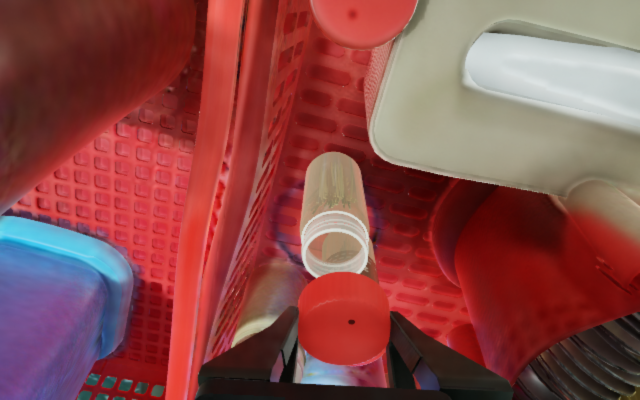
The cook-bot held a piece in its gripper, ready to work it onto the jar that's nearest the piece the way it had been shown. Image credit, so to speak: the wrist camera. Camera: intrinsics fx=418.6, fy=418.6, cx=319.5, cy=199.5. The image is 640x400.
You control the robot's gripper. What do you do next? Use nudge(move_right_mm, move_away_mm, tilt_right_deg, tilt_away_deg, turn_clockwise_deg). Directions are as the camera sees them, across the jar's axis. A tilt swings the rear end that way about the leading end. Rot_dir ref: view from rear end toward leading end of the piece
nudge(-3.1, -8.8, 1, 0, 0)
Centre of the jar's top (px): (335,257)
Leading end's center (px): (343,307)
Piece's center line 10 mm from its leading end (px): (343,323)
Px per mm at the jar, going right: 1.9
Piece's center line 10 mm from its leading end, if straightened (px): (343,323)
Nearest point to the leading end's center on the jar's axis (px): (335,293)
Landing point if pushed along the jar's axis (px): (341,270)
